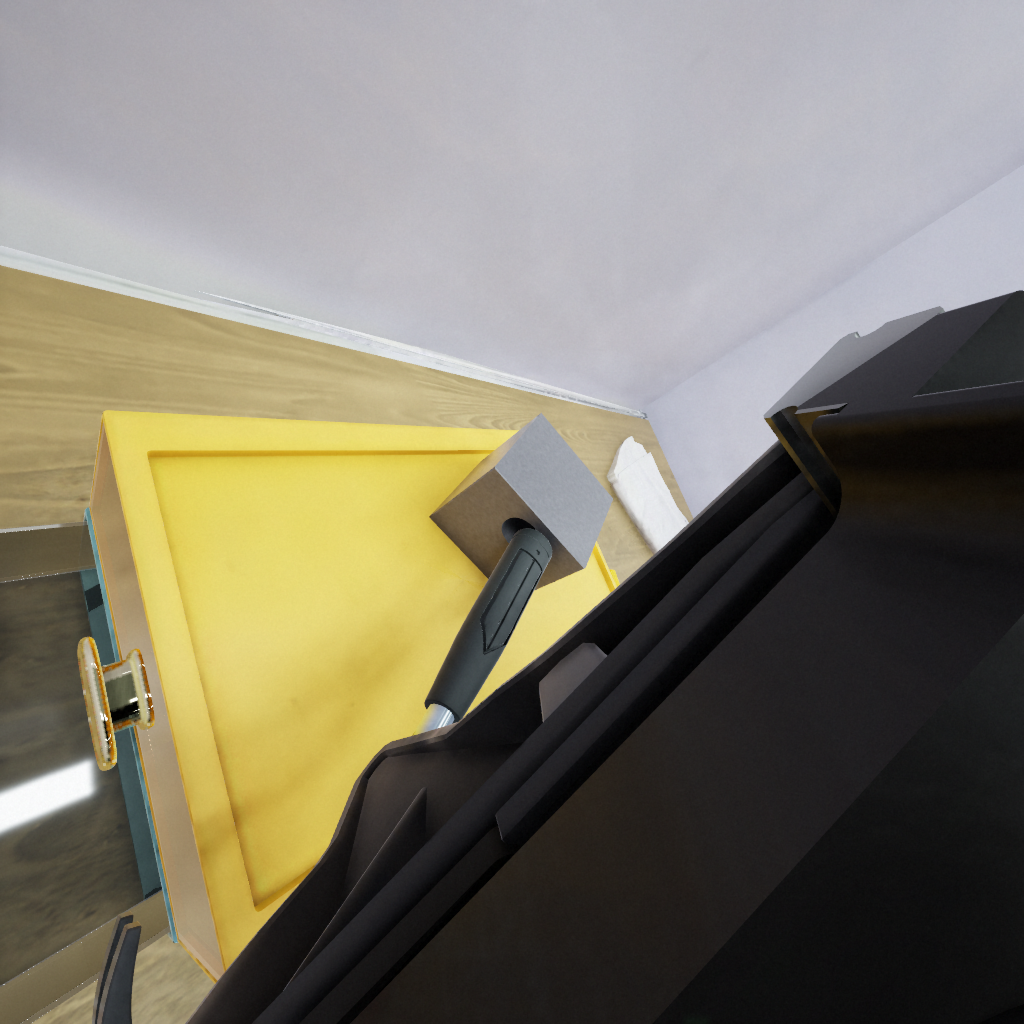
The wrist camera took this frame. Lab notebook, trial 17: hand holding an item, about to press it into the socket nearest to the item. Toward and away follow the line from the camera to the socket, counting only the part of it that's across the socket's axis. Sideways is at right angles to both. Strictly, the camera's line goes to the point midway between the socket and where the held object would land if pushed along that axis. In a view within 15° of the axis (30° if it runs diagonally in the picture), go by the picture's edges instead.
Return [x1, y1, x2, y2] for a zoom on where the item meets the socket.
[450, 500, 620, 670]
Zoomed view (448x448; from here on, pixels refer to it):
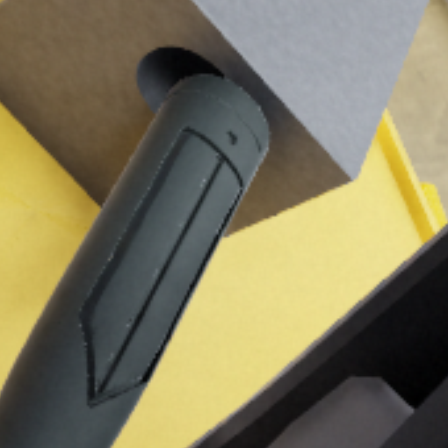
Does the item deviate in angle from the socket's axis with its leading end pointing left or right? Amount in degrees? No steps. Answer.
0°
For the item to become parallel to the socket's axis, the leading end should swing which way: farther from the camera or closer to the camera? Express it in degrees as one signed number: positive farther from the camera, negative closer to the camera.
0
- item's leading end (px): (223, 112)
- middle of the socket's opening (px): (192, 98)
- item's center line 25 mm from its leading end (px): (167, 213)
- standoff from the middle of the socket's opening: 0.8 mm
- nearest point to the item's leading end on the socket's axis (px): (190, 101)
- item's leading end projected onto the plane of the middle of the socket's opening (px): (225, 109)
